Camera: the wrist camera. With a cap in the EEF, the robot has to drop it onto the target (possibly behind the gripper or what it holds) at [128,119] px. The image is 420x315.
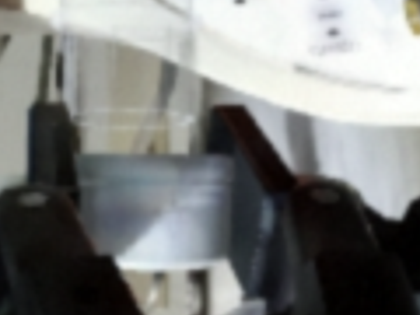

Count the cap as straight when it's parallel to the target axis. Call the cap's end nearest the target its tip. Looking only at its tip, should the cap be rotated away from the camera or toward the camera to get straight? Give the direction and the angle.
Away from the camera, 4°
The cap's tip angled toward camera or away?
toward
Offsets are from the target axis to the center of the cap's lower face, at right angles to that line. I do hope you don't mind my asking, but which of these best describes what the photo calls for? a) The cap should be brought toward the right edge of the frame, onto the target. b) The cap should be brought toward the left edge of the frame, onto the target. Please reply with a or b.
b
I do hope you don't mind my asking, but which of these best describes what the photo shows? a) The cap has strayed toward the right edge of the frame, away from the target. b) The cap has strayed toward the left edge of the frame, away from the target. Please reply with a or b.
a
